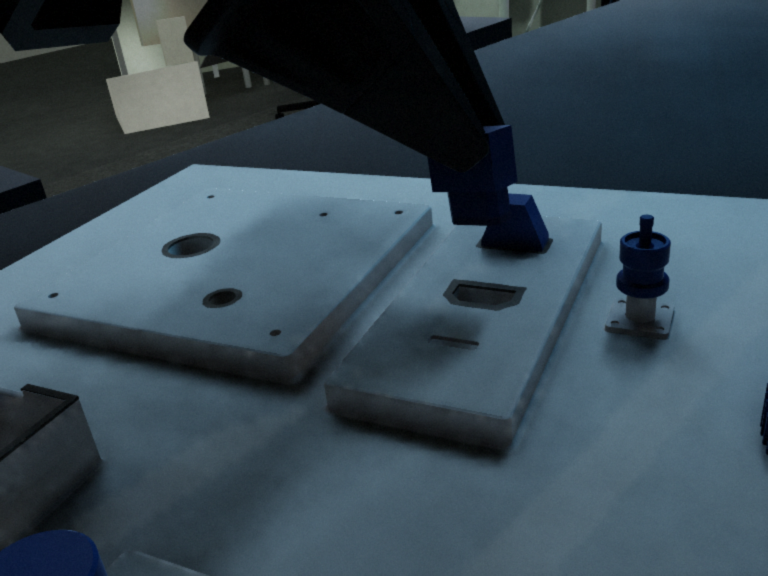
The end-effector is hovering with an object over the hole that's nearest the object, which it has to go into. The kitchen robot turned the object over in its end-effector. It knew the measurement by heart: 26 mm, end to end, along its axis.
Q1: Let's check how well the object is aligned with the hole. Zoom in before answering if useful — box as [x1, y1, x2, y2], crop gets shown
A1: [390, 130, 600, 340]
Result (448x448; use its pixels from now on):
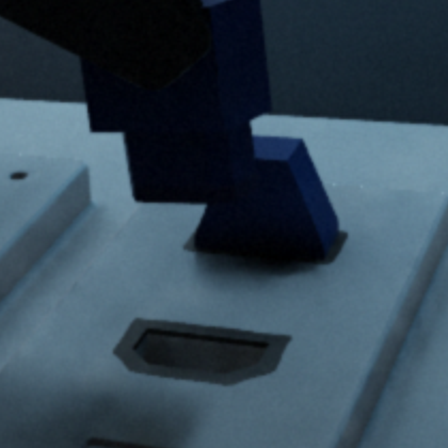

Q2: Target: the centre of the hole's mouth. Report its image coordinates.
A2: (197, 351)

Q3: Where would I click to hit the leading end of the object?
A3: (190, 195)

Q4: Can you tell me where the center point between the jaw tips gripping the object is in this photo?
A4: (204, 58)

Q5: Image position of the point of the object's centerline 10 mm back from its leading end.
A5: (181, 122)

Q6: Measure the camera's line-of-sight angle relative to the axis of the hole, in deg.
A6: 61

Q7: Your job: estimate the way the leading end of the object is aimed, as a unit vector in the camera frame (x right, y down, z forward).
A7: [0.16, 0.94, 0.30]

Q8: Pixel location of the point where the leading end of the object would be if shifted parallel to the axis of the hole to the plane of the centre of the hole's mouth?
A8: (197, 351)

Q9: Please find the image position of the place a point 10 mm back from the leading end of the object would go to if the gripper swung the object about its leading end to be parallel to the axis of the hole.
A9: (187, 125)

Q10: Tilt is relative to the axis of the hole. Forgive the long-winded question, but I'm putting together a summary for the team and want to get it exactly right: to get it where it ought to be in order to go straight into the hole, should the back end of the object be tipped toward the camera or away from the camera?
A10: Toward

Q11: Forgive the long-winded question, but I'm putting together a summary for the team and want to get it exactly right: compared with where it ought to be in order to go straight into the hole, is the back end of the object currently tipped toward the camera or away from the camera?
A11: Away

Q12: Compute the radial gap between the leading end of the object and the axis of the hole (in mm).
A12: 0.2
